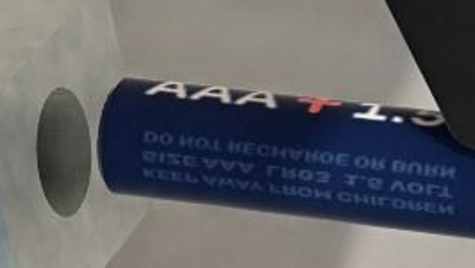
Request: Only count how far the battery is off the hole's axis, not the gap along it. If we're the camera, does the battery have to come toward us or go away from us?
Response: away from us

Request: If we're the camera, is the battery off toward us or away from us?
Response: toward us

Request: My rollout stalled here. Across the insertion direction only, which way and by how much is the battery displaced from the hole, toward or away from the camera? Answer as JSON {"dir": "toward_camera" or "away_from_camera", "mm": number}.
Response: {"dir": "toward_camera", "mm": 1}

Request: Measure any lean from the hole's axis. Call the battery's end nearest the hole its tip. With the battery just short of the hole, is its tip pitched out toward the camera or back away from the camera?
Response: Out toward the camera

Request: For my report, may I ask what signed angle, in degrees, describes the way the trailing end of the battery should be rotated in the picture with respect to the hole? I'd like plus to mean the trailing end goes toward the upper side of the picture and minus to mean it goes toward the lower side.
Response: +8°

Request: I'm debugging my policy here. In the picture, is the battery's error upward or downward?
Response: Upward
